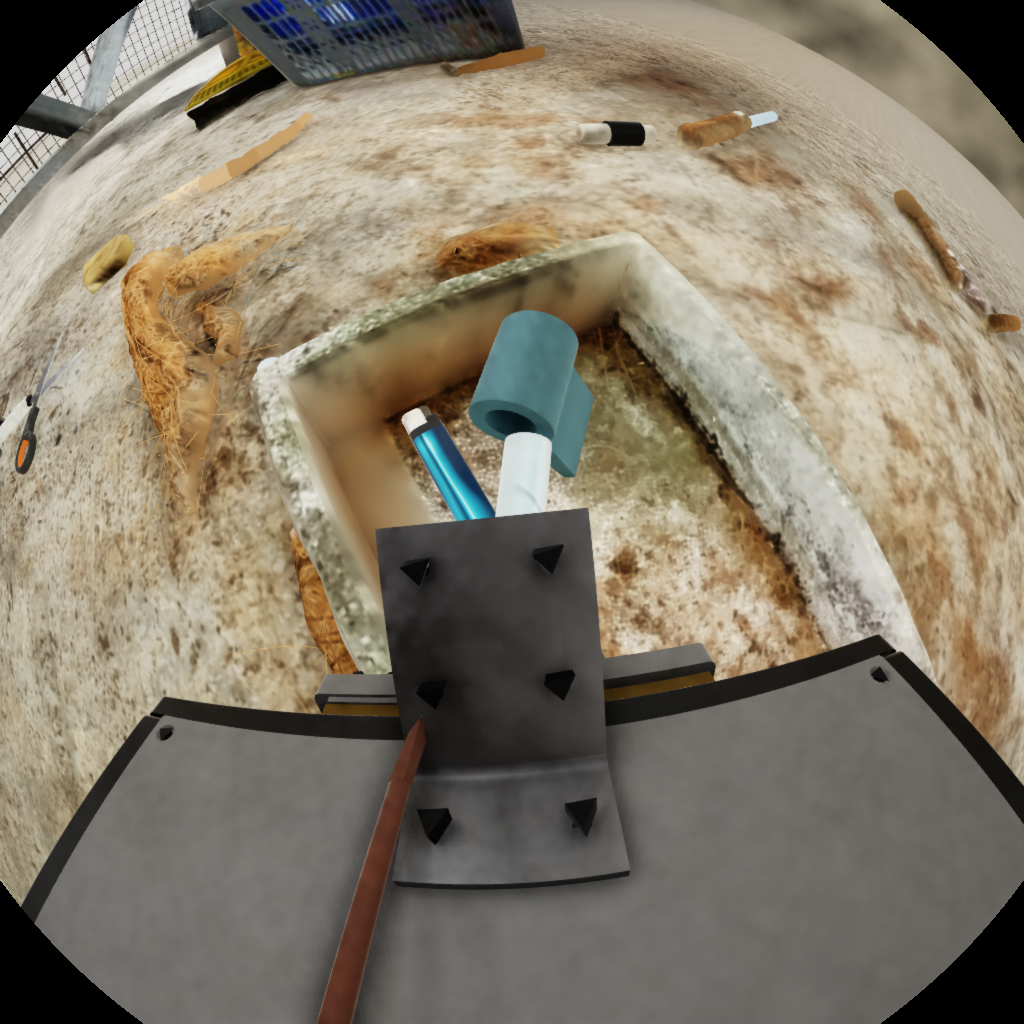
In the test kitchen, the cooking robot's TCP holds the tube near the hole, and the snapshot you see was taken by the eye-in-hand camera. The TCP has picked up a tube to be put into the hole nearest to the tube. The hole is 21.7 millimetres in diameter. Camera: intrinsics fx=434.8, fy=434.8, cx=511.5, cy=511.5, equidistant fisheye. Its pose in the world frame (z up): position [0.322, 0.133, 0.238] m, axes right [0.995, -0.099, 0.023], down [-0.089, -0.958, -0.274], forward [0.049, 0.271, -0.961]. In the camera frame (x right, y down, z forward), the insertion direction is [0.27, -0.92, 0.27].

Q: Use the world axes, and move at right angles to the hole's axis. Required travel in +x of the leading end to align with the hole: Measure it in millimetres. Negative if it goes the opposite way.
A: -8

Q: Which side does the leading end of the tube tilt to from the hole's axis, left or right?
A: Left

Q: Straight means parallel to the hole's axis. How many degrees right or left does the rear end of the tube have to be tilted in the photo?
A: 10° left.

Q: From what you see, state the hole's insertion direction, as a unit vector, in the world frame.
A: [0.36, 0.93, 0.00]

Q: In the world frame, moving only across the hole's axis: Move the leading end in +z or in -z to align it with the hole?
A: +z

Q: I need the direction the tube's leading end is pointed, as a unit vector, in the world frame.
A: [0.20, 0.98, 0.01]
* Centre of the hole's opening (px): [510, 424]
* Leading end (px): [528, 442]
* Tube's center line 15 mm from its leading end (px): [524, 477]
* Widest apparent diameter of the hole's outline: 55 px
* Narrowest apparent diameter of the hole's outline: 24 px
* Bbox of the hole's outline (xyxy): [484, 409, 537, 438]
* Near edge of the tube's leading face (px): [532, 432]
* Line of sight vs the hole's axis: 63°
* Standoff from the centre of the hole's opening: 4 mm
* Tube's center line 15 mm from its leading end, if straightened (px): [518, 475]
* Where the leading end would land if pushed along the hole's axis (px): [531, 433]
